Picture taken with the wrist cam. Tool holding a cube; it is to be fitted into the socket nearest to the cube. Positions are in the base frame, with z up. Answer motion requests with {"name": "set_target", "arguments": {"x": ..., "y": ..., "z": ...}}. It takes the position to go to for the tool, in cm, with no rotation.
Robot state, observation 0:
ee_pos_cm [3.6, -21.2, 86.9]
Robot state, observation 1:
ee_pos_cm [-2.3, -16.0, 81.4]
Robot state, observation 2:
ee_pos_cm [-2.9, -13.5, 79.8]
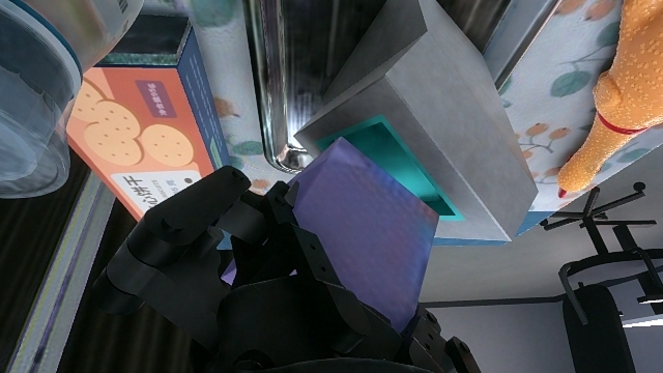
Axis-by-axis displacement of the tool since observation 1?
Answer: [-0.6, 2.5, -1.6]
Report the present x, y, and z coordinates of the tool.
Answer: [-2.9, -13.5, 79.8]
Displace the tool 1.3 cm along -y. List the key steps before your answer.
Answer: Now at [-2.9, -13.5, 79.8]
Move by [0.0, -1.3, 0.0]
x: -2.9 + 0.0 = -2.9
y: -13.5 - 1.3 = -14.8
z: 79.8 + 0.0 = 79.8
Answer: {"name": "set_target", "arguments": {"x": -2.9, "y": -14.8, "z": 79.8}}
